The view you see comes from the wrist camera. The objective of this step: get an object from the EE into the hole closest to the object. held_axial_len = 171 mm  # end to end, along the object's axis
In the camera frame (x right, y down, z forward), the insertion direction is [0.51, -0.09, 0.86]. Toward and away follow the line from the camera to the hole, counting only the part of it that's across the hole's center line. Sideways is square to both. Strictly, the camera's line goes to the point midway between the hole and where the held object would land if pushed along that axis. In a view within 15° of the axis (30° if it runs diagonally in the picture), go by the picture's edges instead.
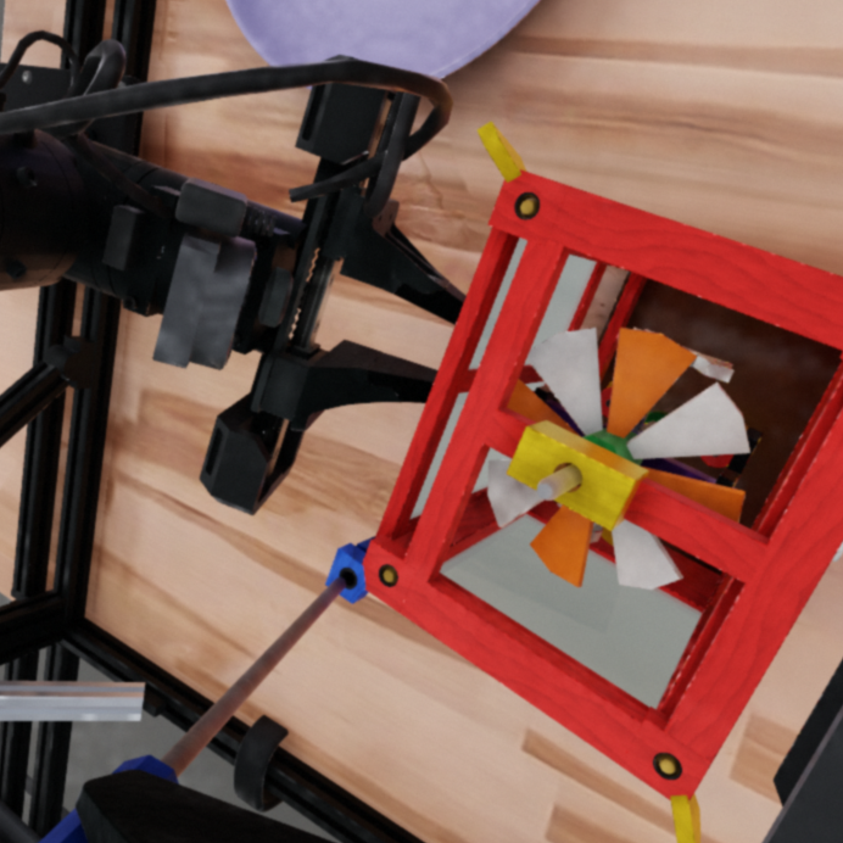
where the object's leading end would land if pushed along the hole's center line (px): (348, 577)
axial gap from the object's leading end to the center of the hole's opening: 3.6 mm
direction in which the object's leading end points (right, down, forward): [0.17, -0.03, 0.99]

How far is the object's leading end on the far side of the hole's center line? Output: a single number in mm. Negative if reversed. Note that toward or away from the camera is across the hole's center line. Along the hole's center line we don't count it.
-0.2

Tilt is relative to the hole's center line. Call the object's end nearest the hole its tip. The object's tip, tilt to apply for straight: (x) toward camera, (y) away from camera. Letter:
x

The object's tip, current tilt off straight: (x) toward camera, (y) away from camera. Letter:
y
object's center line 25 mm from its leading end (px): (322, 602)
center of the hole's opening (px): (348, 578)
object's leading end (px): (342, 580)
